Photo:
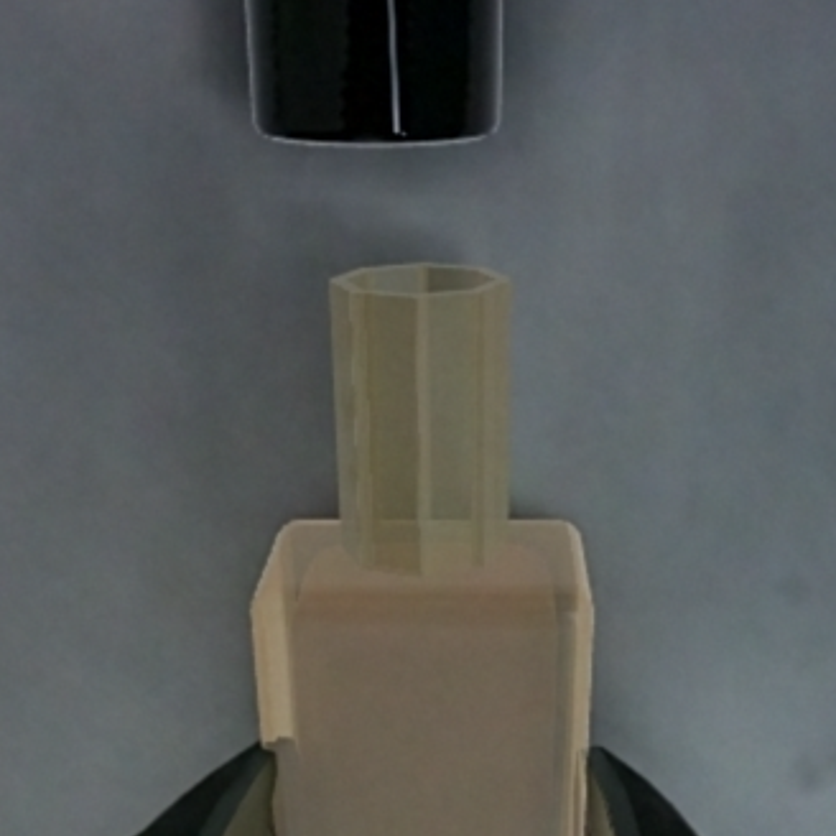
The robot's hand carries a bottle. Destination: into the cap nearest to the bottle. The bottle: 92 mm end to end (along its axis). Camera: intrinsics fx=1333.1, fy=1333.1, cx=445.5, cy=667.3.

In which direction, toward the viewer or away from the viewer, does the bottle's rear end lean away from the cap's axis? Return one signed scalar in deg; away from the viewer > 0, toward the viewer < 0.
-1

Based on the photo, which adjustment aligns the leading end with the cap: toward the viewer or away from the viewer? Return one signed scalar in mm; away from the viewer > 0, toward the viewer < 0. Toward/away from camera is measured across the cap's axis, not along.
0

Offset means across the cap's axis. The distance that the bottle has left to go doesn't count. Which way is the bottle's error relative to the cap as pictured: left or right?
Right

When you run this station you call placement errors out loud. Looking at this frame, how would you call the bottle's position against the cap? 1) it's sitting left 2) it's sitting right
2

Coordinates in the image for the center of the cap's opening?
(377,134)

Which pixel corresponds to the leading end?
(420,279)

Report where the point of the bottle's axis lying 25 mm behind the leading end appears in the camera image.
(424,533)

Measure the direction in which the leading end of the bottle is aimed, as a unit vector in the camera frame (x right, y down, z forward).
[-0.01, -0.89, -0.45]

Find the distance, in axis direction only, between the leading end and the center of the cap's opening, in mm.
12

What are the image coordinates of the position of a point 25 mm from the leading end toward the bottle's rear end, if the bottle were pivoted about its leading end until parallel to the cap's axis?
(422,532)

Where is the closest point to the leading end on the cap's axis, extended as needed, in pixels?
(380,280)

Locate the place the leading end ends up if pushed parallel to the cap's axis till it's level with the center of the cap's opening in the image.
(418,134)

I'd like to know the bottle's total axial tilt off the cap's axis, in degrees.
1
